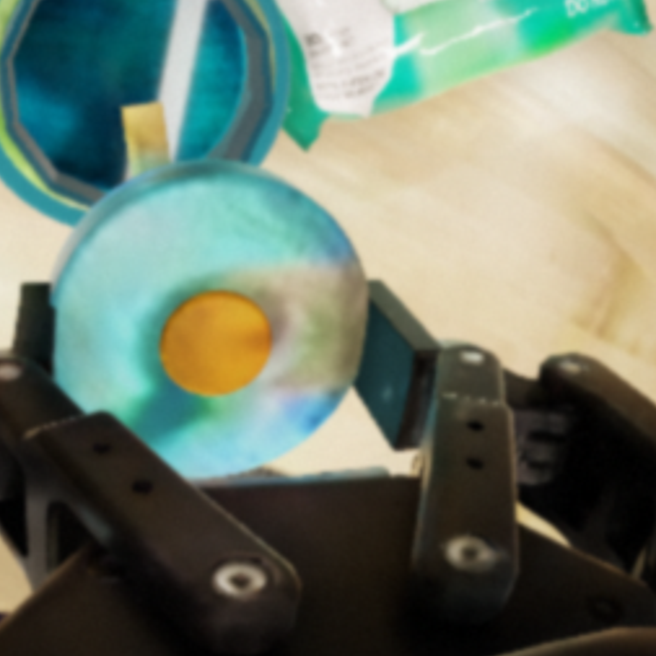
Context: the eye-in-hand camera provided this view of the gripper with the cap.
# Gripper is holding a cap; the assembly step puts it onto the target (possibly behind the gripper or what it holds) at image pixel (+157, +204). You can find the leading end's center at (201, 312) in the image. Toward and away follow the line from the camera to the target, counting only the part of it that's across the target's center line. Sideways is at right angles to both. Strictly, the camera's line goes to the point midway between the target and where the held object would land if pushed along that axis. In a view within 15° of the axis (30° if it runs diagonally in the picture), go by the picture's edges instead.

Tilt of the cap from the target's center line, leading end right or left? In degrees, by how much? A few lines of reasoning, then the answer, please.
Leading end at (201, 312)
20 mm back along its center line: (219, 347)
If it were straight, that would be at (216, 349)
The difference has a component of 2.6 px right
At about 5.07 px/mm, that's 2.6 / 5.07 = 0.5 mm
Its back end leans asin(0.5 / 20) = 1° that way, so its leading end points left
=> 1° left

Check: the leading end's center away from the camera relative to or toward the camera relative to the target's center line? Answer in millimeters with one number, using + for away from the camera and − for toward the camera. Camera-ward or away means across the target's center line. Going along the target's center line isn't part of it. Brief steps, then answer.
Leading end at (201, 312), target at (157, 204)
Gap along the axis ≈ 6.5 mm
Pushed straight on, it lands at (197, 301)
Its miss has a component of 105.2 px away from the camera
Scale that way ≈ 4.21 px/mm
Offset = 105.2 / 4.21 = 25.0 mm
=> +25.0
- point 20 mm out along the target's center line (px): (167, 228)
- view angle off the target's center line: 15°
